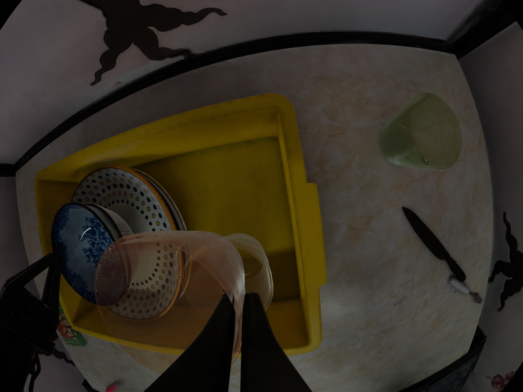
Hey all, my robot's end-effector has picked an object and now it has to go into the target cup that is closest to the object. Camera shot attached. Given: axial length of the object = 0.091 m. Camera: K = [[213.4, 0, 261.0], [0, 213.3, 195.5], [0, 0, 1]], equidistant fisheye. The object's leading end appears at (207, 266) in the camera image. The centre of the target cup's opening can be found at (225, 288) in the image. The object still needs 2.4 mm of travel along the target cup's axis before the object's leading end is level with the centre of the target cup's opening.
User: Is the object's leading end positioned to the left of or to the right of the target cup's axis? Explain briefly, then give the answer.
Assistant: Leading end at (207, 266), target cup at (225, 288)
Gap along the axis ≈ 2.4 mm
Pushed straight in, it lands at (208, 265)
Its miss has a component of 15.7 px left
Scale that way ≈ 1.11 px/mm
Offset = 15.7 / 1.11 = 14.1 mm
Final answer: Left

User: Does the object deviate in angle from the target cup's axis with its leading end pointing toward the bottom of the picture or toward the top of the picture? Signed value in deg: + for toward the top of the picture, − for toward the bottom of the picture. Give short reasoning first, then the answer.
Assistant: Leading end at (207, 266)
50 mm back along its center line: (186, 289)
If it were straight, that would be at (185, 293)
The difference has a component of 4.2 px toward the top of the picture
At about 1.36 px/mm, that's 4.2 / 1.36 = 3.1 mm
Its rear end leans asin(3.1 / 50) = 4° that way, so its leading end points toward the bottom of the picture
Final answer: -4

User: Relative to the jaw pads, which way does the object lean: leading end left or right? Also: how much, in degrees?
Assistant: Right, 6 degrees

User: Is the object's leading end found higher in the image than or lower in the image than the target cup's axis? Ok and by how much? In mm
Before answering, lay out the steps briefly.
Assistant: Leading end at (207, 266), target cup at (225, 288)
Gap along the axis ≈ 2.4 mm
Pushed straight in, it lands at (208, 265)
Its miss has a component of 21.0 px toward the top of the picture
Scale that way ≈ 1.03 px/mm
Offset = 21.0 / 1.03 = 20.4 mm
Final answer: Higher, 20.4 mm
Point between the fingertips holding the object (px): (238, 303)
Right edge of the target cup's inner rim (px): (271, 290)
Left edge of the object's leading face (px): (175, 263)
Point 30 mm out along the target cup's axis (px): (217, 305)
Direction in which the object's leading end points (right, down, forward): [0.04, 0.02, 1.00]
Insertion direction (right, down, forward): [0.06, -0.04, 1.00]
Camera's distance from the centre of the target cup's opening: 19.4 cm
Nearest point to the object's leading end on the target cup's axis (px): (224, 289)
